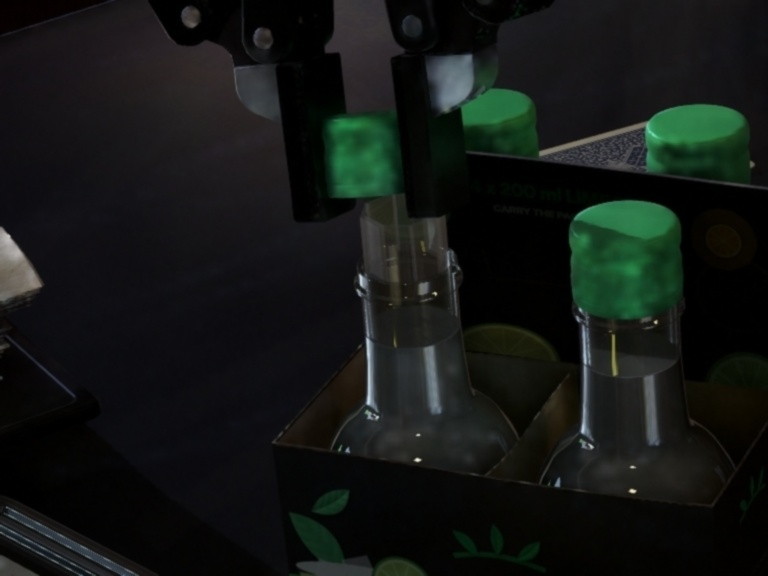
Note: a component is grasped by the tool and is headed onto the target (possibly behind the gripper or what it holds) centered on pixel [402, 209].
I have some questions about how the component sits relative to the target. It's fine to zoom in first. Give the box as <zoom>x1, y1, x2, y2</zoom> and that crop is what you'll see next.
<zoom>250, 30, 490, 270</zoom>
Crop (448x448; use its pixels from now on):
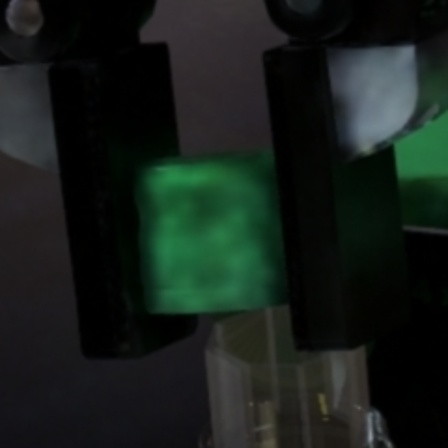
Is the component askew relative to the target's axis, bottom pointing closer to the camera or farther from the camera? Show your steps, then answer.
If it were straight, the component would be seen about 66° from end-on
It's seen about 86° from end-on
Its tail end leans 86 - 66 = 20° farther from the camera, so its bottom points closer to the camera
Final answer: closer
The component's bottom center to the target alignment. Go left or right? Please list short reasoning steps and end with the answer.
Bottom at (245, 302), target at (284, 335)
Gap along the axis ≈ 4.8 mm
Pushed straight on, it lands at (248, 337)
Its miss has a component of 35.5 px left
Scale that way ≈ 7.94 px/mm
Offset = 35.5 / 7.94 = 4.5 mm
Final answer: right
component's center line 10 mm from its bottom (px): (237, 223)
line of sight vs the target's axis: 65°
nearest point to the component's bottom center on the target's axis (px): (281, 300)
